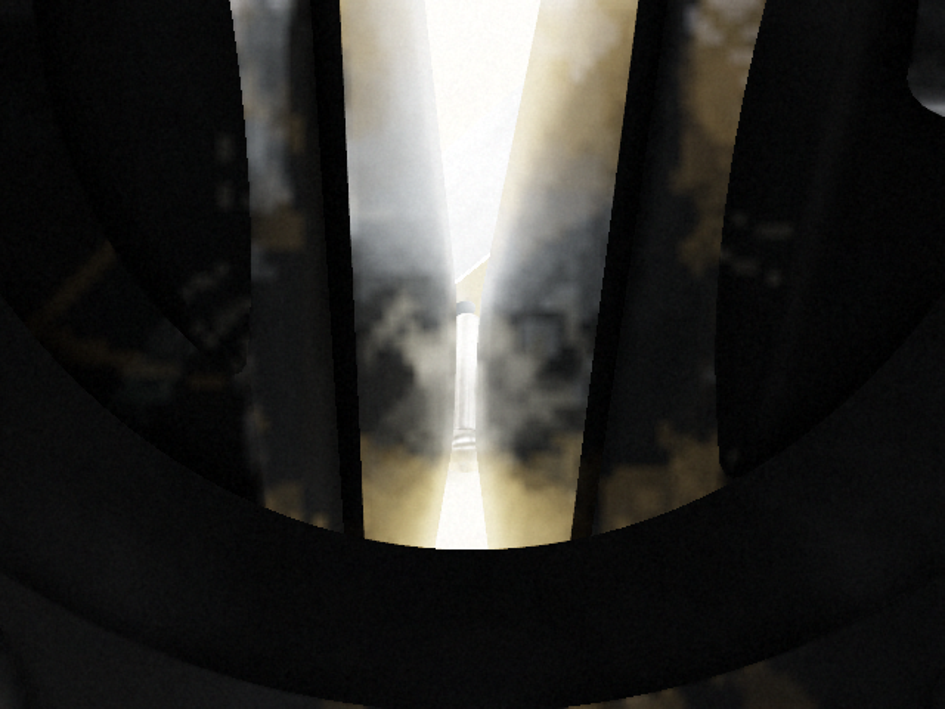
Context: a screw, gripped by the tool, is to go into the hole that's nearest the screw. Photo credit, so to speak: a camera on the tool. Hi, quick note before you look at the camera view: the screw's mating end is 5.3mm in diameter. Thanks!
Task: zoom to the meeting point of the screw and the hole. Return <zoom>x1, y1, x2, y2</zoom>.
<zoom>400, 230, 640, 470</zoom>
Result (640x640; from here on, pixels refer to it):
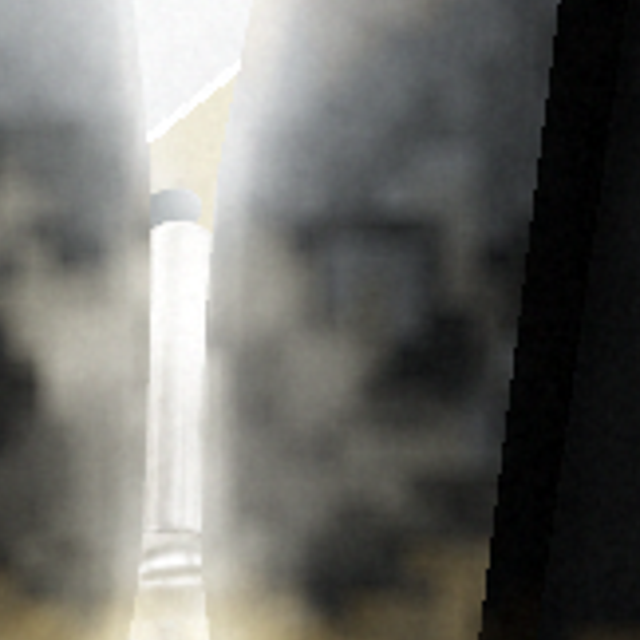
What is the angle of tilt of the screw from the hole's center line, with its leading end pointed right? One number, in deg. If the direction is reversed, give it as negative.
25
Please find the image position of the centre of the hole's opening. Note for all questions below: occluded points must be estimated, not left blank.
(157, 223)
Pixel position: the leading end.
(180, 240)
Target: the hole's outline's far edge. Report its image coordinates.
(171, 247)
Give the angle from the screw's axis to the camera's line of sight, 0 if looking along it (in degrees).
52 deg
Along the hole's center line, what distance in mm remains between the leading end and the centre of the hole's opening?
2.0 mm
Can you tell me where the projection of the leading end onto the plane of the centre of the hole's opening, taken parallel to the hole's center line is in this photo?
(168, 220)
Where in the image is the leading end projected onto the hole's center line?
(169, 243)
